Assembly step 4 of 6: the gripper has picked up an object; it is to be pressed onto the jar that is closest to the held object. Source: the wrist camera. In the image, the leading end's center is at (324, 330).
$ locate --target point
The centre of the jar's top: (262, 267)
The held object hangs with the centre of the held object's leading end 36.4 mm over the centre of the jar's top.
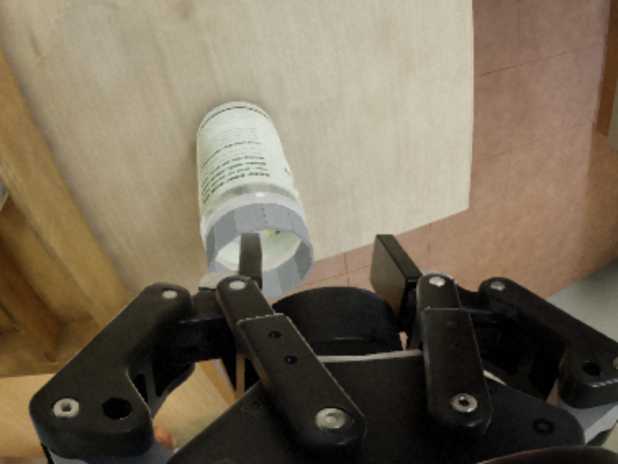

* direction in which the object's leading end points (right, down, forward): [-0.05, -0.51, 0.86]
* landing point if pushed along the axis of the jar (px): (300, 258)
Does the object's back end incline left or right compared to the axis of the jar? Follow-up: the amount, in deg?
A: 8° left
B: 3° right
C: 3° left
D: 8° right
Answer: A
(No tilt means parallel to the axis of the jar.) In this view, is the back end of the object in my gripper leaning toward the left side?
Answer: Yes
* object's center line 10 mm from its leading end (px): (327, 354)
